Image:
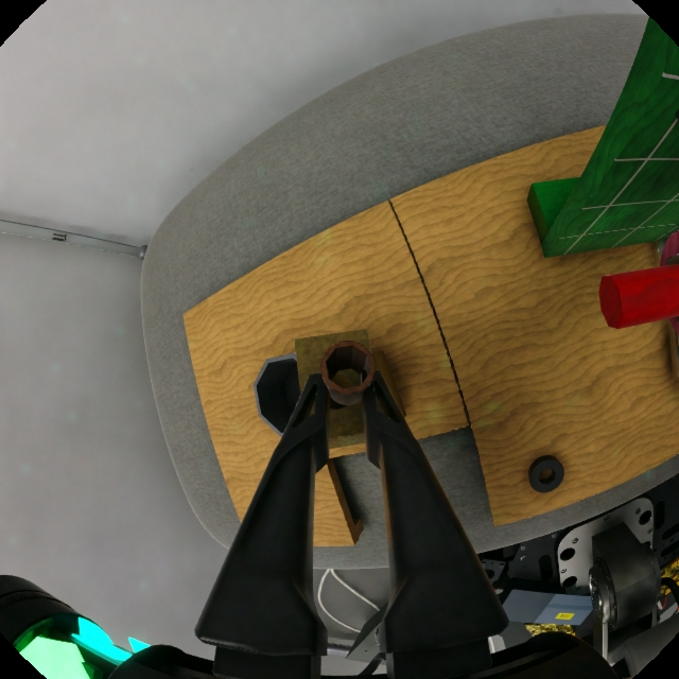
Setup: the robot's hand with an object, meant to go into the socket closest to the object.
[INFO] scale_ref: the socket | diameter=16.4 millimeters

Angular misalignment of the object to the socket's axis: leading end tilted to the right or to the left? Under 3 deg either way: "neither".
neither

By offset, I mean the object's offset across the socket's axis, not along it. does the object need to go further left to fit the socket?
yes

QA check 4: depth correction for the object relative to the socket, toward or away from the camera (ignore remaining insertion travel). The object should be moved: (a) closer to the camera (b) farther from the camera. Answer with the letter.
b

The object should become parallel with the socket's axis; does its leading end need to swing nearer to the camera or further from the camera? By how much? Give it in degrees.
Nearer, 11.7 deg

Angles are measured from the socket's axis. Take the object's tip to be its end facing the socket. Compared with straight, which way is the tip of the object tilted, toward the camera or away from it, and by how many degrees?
Away from the camera, 11.7°
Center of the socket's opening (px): (335, 391)
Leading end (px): (347, 384)
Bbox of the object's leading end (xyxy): [327, 365, 367, 405]
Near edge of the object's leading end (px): (348, 405)
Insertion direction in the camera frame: [0.01, 0.50, 0.87]
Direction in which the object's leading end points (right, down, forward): [0.02, 0.31, 0.95]
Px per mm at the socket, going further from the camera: 2.2
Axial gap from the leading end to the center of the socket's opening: 21 mm
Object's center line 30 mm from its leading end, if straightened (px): (348, 345)
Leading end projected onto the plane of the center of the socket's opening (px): (347, 402)
